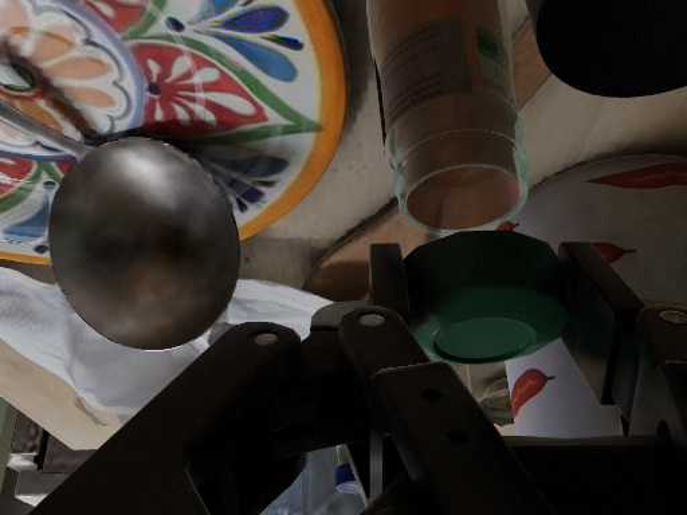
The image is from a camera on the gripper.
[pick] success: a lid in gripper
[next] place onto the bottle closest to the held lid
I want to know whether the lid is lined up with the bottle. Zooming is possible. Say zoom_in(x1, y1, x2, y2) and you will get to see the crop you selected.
zoom_in(320, 70, 680, 430)
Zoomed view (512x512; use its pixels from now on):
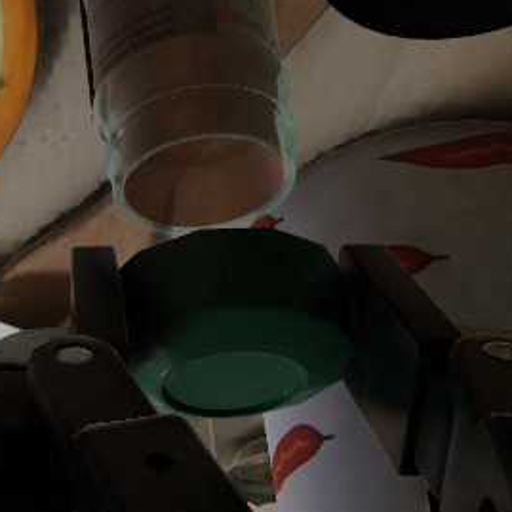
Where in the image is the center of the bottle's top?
[204, 188]
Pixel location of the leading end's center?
[220, 295]
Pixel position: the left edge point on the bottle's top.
[113, 202]
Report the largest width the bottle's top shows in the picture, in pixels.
187
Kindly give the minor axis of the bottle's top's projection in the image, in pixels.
103
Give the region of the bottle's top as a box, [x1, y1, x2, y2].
[113, 131, 297, 236]
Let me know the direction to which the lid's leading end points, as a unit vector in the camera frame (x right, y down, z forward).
[-0.01, -0.83, 0.55]
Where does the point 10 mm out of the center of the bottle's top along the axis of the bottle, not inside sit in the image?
[210, 232]
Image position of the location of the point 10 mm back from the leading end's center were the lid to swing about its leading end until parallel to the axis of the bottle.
[227, 347]
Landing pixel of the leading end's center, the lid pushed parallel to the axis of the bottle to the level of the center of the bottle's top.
[202, 170]
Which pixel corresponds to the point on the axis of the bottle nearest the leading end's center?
[221, 310]
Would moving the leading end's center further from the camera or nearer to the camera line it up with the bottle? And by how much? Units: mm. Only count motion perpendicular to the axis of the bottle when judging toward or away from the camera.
6 mm further
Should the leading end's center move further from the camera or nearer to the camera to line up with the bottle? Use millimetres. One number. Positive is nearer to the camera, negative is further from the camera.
-6
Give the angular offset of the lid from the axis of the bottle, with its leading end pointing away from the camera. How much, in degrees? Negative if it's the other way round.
+3
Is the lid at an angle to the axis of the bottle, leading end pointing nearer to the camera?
No
